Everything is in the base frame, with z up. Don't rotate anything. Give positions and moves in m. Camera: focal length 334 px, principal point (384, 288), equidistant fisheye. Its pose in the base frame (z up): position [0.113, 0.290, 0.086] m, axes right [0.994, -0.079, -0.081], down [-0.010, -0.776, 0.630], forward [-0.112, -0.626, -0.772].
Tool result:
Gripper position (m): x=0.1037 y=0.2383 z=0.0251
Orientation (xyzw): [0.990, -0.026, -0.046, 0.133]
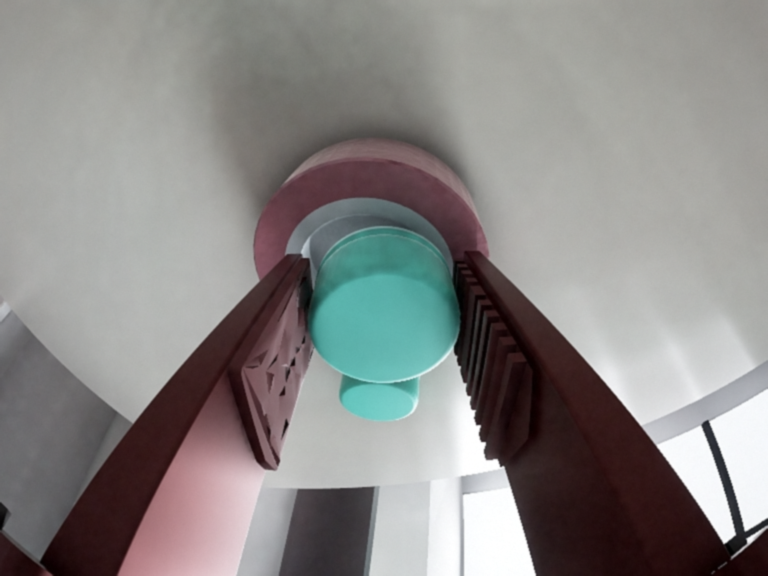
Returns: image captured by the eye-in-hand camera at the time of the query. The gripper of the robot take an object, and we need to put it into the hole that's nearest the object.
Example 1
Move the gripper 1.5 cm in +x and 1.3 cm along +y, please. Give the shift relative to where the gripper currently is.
x=0.0150 y=0.0130 z=0.0000
